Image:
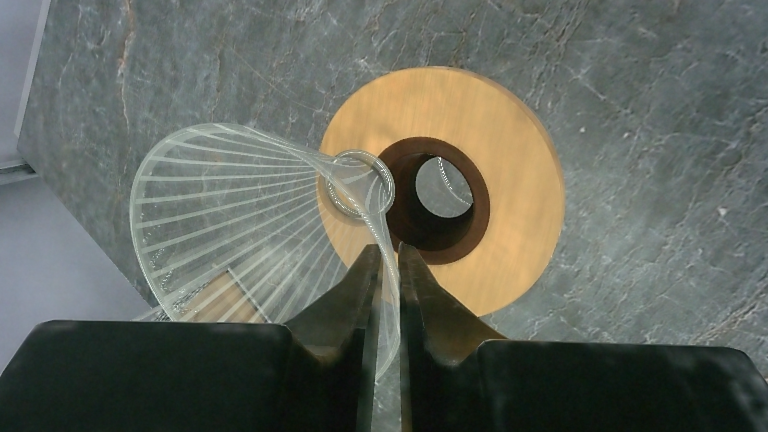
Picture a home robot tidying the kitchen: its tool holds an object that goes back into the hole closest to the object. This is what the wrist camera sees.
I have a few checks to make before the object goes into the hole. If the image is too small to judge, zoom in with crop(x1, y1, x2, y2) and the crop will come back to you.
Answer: crop(110, 0, 500, 390)
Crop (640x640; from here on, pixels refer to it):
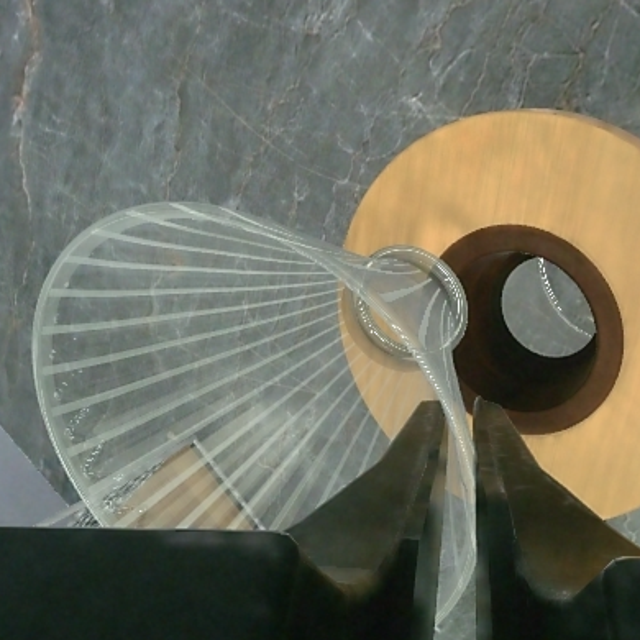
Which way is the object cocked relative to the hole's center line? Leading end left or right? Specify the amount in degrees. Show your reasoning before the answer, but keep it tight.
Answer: Leading end at [411, 303]
50 mm back along its center line: [316, 387]
If it were straight, that would be at [298, 362]
The difference has a component of 15.7 px right
At about 3.85 px/mm, that's 15.7 / 3.85 = 4.1 mm
Its tail end leans asin(4.1 / 50) = 5° that way, so its leading end points left
So: Left, 5 degrees
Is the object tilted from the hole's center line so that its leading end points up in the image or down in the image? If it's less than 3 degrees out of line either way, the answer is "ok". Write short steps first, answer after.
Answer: Leading end at [411, 303]
50 mm back along its center line: [316, 387]
If it were straight, that would be at [298, 362]
The difference has a component of 23.2 px down in the image
At about 4.29 px/mm, that's 23.2 / 4.29 = 5.4 mm
Its tail end leans asin(5.4 / 50) = 6° that way, so its leading end points up in the image
So: Up
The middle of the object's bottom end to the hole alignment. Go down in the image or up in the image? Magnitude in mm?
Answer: Down, 10.3 mm
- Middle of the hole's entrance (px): [514, 334]
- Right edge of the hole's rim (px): [595, 346]
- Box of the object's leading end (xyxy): [356, 243, 469, 359]
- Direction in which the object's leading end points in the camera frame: [0.37, -0.42, 0.83]
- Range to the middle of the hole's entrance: 21.6 cm
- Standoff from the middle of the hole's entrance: 16.7 mm
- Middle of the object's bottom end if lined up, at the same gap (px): [490, 352]
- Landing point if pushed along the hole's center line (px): [439, 288]
